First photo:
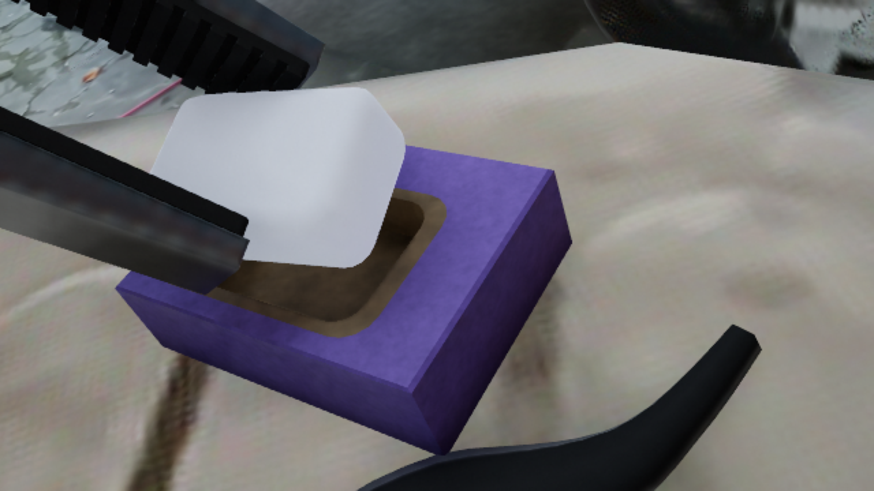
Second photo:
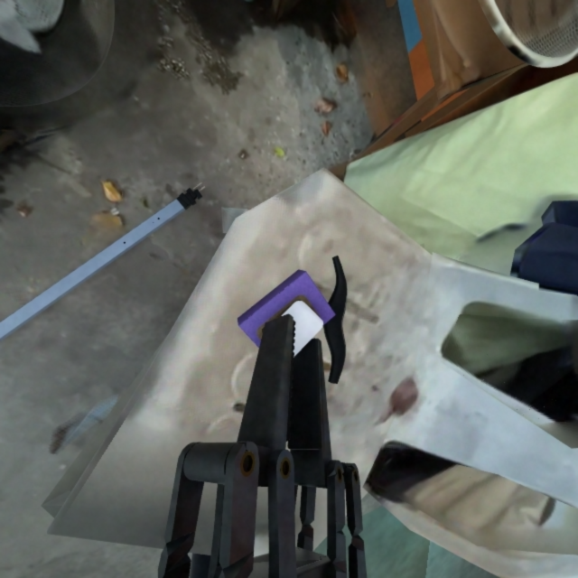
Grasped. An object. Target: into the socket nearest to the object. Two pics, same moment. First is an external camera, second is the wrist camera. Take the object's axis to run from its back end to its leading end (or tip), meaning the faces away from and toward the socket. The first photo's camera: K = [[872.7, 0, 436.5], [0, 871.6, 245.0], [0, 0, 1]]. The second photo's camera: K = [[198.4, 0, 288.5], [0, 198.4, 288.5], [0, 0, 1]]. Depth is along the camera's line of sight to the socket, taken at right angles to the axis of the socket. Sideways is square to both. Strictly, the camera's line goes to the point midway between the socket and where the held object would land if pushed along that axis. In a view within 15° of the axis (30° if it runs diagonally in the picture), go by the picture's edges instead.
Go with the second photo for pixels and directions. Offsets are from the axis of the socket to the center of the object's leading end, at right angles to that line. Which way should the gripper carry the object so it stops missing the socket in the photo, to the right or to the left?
It should carry it to the right.

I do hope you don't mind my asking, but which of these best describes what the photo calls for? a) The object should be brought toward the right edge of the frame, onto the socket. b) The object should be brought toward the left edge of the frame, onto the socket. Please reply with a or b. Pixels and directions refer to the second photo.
a

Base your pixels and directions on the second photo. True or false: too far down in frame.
False

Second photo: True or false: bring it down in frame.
True

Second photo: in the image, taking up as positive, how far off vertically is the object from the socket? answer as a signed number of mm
+3 mm

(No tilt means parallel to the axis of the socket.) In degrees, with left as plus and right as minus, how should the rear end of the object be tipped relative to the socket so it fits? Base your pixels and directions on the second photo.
+8°

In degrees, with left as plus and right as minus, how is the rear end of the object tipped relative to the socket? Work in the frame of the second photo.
-8°

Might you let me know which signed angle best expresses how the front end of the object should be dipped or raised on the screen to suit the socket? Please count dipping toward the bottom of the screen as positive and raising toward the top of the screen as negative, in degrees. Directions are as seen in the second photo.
+13°

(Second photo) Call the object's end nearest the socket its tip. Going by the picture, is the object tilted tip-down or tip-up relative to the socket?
tip-up

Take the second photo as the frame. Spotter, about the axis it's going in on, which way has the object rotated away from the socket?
Counterclockwise

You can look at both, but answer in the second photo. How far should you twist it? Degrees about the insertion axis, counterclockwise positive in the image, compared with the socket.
-9
